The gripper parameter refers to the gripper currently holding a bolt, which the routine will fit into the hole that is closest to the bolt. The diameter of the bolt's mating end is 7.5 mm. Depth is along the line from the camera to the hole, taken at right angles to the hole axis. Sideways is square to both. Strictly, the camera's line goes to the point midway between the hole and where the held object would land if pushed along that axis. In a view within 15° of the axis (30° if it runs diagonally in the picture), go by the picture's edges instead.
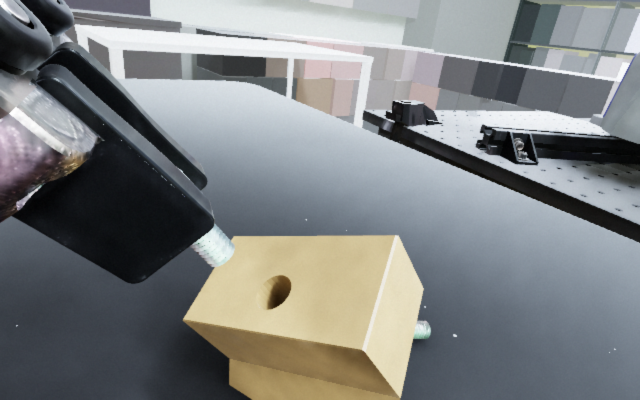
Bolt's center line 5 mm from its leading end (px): [209, 241]
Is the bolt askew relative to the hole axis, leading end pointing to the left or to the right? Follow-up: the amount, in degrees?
Right, 1 deg
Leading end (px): [221, 254]
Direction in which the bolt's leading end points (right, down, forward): [0.43, 0.67, 0.61]
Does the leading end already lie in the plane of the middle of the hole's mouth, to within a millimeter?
No
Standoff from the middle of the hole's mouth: 21.9 mm
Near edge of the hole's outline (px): [283, 302]
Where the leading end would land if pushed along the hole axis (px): [266, 302]
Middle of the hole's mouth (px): [273, 292]
